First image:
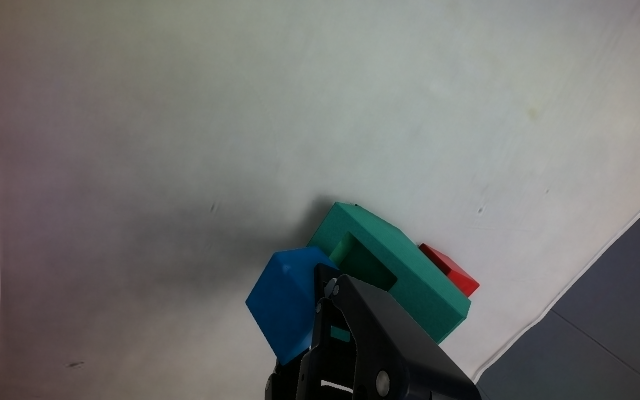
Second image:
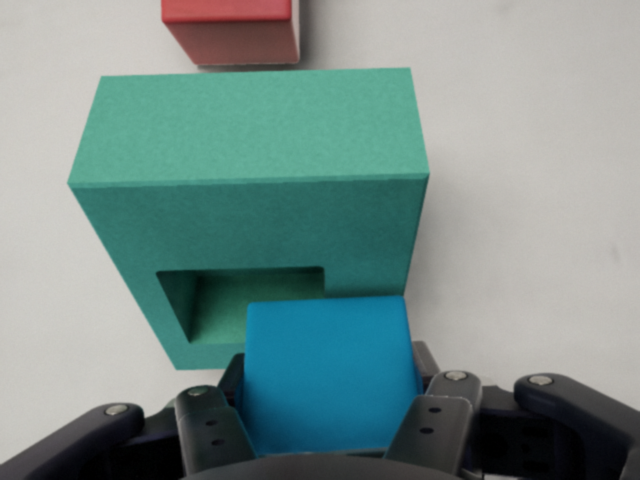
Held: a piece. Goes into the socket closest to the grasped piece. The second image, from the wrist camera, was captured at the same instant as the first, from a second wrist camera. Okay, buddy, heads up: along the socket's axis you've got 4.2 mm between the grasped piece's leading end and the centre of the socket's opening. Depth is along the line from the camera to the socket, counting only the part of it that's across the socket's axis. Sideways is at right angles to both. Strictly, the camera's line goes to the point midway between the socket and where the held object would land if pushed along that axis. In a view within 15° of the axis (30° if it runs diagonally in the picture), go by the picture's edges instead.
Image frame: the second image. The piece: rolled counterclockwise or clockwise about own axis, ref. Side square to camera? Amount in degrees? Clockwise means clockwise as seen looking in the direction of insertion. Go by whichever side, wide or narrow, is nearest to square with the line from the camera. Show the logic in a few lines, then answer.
Across its leading end, its midline runs from (256, 339) to (398, 332)
Square to the camera, that would run from (256, 339) to (398, 332)
So it's rolled about 0°
So: 0°
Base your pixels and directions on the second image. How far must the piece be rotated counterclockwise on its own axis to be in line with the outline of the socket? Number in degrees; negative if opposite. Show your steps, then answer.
Across its leading end, its midline runs from (256, 339) to (398, 332)
Matched to the socket, that would run from (256, 338) to (398, 332)
So it's rolled about 1° counterclockwise
So: -1
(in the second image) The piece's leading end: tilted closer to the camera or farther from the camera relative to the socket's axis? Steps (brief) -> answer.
If it were straight, the piece would be seen about 64° from end-on
It's seen about 61° from end-on
Its back end leans 64 - 61 = 3° closer to the camera, so its leading end points farther from the camera
So: farther
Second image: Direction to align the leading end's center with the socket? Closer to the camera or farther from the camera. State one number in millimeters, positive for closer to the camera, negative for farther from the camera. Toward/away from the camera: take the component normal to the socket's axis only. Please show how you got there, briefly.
The second image: leading end at (327, 335), socket at (249, 309)
The first image: leading end at (321, 288), socket at (352, 277)
Let g be the gap along the axis, d the offset away from the second image's camera, and s the offset to the right in the second image
s ≈ 26.6 mm
In the second image it looks 8.0 mm out along the axis: 0.88 g + 0.47 d - 0.04 s = 8.0
In the first image it looks 1.6 mm across the axis (down is positive): -0.9 d + 0.44 s = 1.6
Solving: g = 4.3 mm, d = 11.2 mm
So: 11.2
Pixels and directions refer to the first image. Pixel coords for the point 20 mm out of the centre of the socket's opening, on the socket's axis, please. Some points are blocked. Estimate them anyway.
(337, 281)
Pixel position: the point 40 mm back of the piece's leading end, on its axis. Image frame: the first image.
(287, 302)
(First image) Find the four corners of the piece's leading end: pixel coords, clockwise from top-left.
(317, 244), (360, 290), (326, 334), (290, 286)
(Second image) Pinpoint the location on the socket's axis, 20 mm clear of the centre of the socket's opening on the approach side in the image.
(246, 366)
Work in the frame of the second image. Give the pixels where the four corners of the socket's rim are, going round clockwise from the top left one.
(154, 270), (324, 266), (325, 340), (189, 344)
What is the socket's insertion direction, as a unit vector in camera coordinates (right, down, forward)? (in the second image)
[-0.02, -0.81, 0.58]
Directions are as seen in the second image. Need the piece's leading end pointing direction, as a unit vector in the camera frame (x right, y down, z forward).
[-0.04, -0.78, 0.63]
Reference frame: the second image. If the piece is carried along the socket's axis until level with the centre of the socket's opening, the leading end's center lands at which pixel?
(326, 324)
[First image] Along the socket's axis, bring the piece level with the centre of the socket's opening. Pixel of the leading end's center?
(324, 287)
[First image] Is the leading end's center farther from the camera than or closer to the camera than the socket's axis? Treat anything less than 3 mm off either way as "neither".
farther
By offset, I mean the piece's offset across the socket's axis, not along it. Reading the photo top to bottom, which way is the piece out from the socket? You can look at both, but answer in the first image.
Toward the bottom
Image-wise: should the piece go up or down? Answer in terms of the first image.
Up
